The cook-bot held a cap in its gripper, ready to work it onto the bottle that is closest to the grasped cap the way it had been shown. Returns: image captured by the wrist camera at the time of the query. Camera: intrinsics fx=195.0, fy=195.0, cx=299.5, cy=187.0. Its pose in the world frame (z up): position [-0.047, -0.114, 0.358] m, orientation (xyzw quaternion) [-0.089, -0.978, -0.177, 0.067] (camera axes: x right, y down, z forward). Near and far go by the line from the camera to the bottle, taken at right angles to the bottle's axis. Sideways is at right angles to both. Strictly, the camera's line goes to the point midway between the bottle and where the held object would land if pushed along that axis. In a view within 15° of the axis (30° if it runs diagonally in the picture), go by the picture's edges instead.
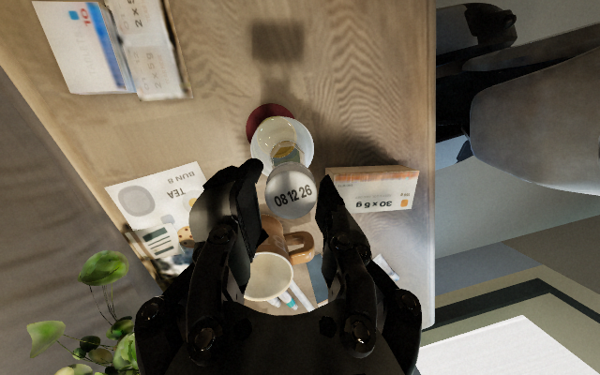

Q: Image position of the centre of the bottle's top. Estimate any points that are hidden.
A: (288, 162)
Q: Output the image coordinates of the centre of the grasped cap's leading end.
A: (291, 184)
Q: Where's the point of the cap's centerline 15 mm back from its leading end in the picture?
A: (291, 192)
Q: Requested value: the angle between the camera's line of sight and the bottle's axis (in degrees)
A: 14
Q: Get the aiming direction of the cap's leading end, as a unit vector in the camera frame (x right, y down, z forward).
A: [-0.04, -0.32, 0.94]
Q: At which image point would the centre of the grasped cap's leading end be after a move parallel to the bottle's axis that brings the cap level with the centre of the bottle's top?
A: (288, 177)
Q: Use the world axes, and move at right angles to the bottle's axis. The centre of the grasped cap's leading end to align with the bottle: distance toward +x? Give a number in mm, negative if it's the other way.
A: -2
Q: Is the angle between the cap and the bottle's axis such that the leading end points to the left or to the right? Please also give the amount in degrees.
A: 6° right
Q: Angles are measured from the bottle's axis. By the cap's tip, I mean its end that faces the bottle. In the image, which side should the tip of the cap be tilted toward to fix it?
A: Left
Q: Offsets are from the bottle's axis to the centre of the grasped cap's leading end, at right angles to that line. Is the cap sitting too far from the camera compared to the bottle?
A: Yes
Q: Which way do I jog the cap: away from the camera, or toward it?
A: toward
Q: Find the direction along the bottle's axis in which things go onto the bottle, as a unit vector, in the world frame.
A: [0.00, 0.00, -1.00]
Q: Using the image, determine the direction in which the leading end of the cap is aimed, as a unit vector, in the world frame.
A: [-0.11, 0.03, -0.99]
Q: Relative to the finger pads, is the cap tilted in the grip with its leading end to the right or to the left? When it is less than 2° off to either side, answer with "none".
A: none
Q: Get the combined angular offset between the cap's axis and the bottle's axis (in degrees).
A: 7
